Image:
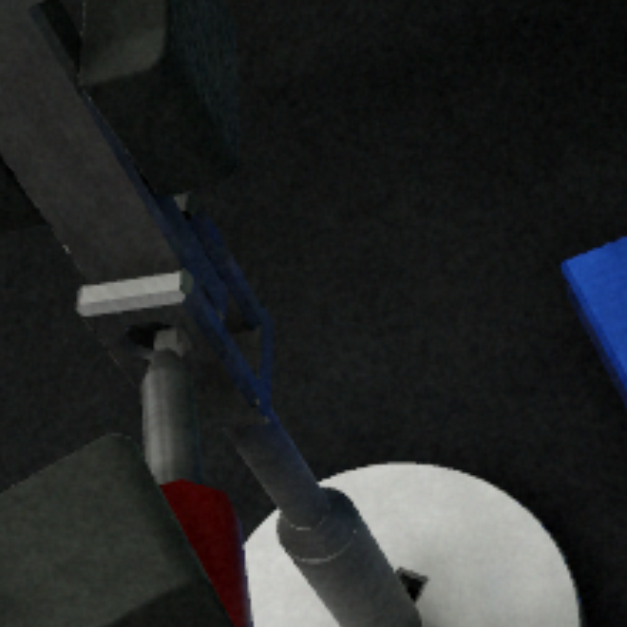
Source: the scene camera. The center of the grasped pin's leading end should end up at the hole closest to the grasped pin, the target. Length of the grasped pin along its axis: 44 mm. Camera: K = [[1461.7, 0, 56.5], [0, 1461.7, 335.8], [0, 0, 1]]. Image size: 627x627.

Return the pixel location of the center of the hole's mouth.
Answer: (154, 340)
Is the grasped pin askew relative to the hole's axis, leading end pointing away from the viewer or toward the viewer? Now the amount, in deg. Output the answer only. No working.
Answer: Away, 19.8°
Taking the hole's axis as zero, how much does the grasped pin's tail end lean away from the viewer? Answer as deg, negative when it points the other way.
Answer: -19.8
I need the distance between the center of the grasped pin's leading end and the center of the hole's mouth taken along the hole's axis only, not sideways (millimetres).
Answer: 2.4 mm
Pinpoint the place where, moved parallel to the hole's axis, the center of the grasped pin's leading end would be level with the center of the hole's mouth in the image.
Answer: (167, 336)
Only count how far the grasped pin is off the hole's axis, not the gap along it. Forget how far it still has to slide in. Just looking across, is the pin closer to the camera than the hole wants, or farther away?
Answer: closer
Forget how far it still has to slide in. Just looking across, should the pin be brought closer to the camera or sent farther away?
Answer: farther away
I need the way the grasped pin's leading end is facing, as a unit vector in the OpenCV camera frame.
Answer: [0.01, -0.64, 0.77]
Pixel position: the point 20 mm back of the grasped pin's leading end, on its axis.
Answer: (176, 506)
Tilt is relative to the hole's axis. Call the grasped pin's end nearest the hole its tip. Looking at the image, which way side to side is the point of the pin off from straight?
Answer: Left
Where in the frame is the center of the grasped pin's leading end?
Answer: (165, 357)
